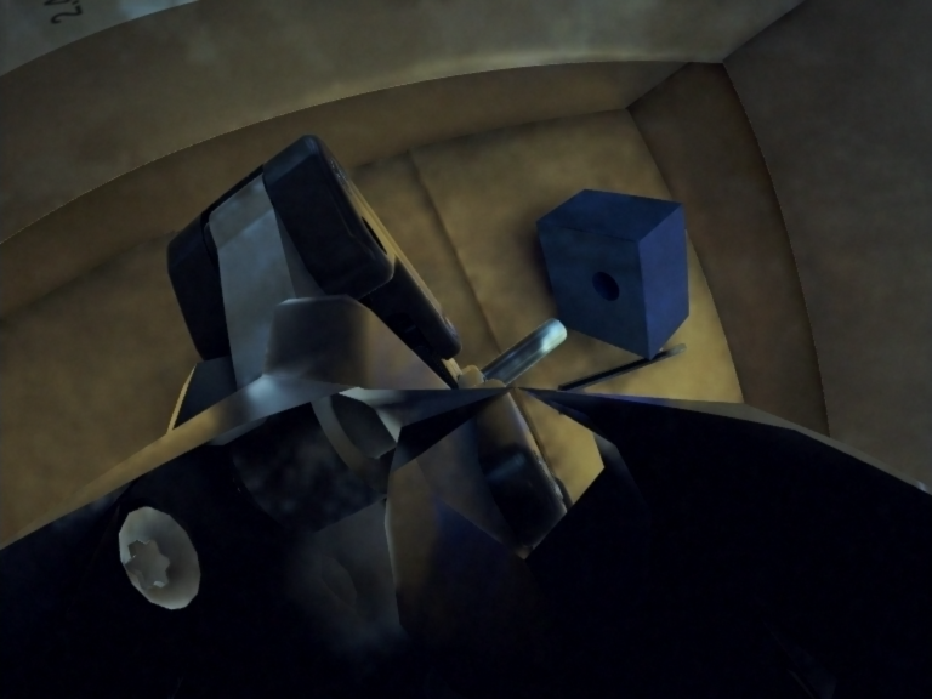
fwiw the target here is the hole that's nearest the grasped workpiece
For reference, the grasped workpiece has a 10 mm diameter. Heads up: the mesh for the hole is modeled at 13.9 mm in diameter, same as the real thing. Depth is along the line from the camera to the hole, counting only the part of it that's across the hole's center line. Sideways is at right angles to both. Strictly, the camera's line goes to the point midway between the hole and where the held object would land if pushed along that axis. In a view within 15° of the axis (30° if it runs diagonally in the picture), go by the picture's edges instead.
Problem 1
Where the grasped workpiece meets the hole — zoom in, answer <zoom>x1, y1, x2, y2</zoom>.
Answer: <zoom>450, 230, 630, 410</zoom>
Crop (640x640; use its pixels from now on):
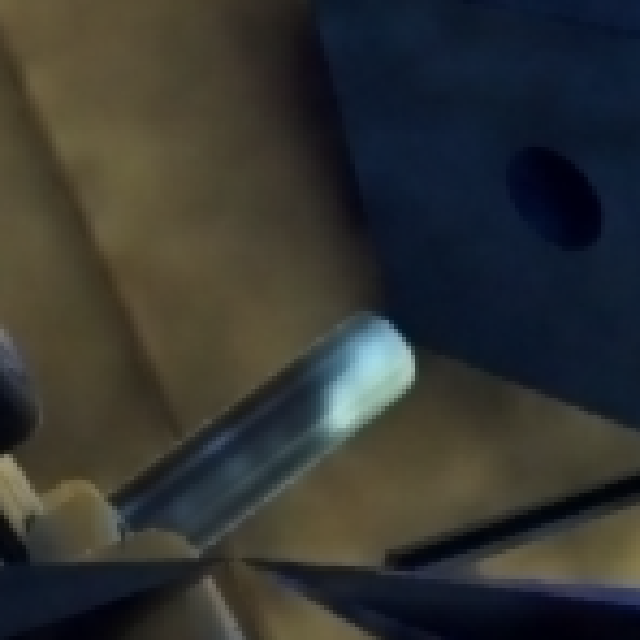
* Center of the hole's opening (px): (553, 199)
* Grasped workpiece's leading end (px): (381, 351)
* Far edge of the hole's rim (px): (526, 223)
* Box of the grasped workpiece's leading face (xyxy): [346, 310, 416, 391]
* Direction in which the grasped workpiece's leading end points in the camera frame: [0.75, -0.52, 0.42]
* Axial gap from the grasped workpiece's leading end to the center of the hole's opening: 30 mm
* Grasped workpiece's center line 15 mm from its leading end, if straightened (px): (288, 433)
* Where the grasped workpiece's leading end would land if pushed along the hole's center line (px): (545, 205)
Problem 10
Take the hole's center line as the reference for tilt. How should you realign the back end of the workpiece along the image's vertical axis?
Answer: Tilt it down
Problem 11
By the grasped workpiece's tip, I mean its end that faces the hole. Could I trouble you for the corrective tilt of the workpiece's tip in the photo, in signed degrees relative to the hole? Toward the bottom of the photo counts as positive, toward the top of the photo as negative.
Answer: -3.3°
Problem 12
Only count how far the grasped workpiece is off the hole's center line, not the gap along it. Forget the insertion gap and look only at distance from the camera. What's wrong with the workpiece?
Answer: Too far from the camera.
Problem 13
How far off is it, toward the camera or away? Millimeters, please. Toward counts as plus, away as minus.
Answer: -2 mm
